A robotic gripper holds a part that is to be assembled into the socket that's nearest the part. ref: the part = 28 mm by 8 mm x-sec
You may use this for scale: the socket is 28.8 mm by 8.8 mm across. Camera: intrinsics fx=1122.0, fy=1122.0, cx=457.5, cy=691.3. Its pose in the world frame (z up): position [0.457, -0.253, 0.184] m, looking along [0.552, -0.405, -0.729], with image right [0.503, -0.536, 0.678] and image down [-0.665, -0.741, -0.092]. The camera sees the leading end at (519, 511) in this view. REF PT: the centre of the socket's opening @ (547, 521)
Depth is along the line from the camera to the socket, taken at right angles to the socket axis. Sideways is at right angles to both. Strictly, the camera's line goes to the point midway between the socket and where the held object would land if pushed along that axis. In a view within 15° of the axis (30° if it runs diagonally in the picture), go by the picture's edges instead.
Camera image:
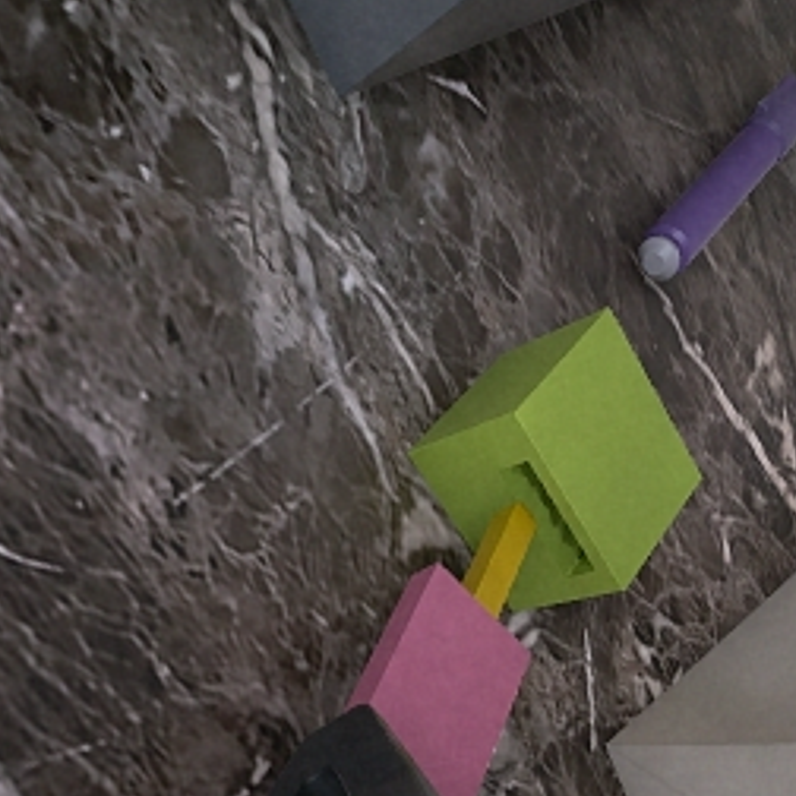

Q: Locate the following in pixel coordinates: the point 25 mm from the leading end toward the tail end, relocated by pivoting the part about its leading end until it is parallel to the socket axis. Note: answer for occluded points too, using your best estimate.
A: (460, 582)
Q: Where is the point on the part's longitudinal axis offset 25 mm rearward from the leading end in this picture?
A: (483, 593)
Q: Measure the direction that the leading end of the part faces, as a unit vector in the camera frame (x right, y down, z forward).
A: [0.32, -0.75, 0.57]
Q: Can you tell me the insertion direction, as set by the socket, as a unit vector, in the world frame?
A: [1.00, 0.00, 0.00]
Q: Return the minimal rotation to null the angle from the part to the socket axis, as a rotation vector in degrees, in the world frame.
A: [0, -8, -9]
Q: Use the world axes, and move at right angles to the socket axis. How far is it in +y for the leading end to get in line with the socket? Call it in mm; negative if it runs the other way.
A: -4.8
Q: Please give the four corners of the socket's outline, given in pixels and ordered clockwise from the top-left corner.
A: (497, 470), (528, 460), (596, 571), (565, 577)
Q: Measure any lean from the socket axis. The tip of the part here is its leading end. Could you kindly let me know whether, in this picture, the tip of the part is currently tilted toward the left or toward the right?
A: The tip is tilted toward the left.
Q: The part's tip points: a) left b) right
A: a
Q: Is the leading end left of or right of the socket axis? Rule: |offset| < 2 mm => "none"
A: left
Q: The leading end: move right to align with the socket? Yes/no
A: yes
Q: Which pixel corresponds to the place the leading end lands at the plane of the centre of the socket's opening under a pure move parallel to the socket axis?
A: (522, 507)
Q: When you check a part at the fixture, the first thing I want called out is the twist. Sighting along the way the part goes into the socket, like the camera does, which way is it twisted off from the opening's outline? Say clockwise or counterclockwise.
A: counterclockwise
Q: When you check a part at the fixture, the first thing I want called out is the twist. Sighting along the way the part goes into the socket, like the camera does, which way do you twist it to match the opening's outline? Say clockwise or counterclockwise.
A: clockwise
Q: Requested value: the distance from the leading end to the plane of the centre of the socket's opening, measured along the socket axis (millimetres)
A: 1.4 mm
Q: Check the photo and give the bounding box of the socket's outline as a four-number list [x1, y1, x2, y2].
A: [497, 460, 596, 577]
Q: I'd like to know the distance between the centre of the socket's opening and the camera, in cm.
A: 24.3 cm
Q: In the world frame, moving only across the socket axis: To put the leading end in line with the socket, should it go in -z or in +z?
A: +z
